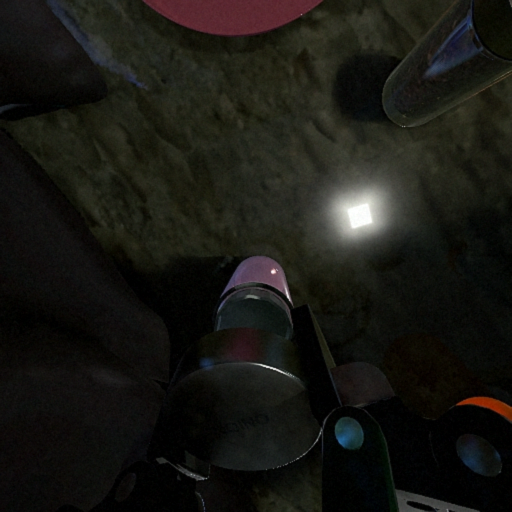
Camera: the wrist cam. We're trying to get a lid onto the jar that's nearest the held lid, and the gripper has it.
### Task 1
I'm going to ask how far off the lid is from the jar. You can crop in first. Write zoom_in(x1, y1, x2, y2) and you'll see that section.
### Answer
zoom_in(140, 210, 420, 490)
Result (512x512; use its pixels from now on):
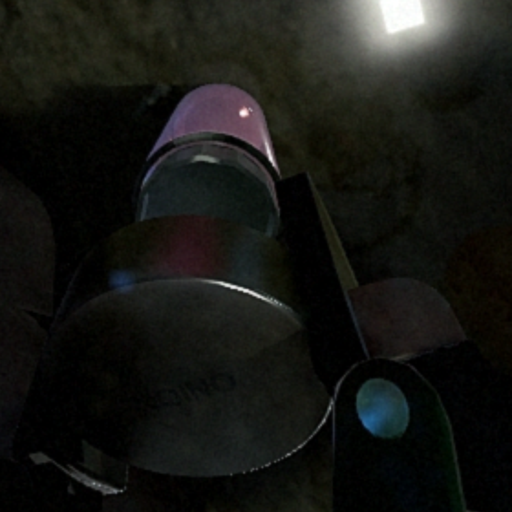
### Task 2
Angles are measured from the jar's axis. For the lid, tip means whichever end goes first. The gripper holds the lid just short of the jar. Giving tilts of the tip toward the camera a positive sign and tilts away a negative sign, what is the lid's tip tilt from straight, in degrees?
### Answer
+11°
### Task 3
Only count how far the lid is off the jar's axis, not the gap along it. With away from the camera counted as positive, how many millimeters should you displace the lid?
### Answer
2.4 mm
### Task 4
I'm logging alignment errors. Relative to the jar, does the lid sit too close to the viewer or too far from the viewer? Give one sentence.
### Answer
It sits too close to the viewer.
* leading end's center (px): [193, 316]
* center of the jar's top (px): [205, 225]
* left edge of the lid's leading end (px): [68, 301]
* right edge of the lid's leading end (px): [317, 331]
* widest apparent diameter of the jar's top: 145 px
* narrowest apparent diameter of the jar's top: 133 px
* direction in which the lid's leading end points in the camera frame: [0.04, -0.37, 0.93]
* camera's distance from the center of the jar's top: 11.8 cm
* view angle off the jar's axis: 28°
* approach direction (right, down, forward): [0.05, -0.18, 0.98]
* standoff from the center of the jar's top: 36.6 mm
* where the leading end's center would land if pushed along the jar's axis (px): [206, 216]
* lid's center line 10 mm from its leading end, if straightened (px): [187, 362]
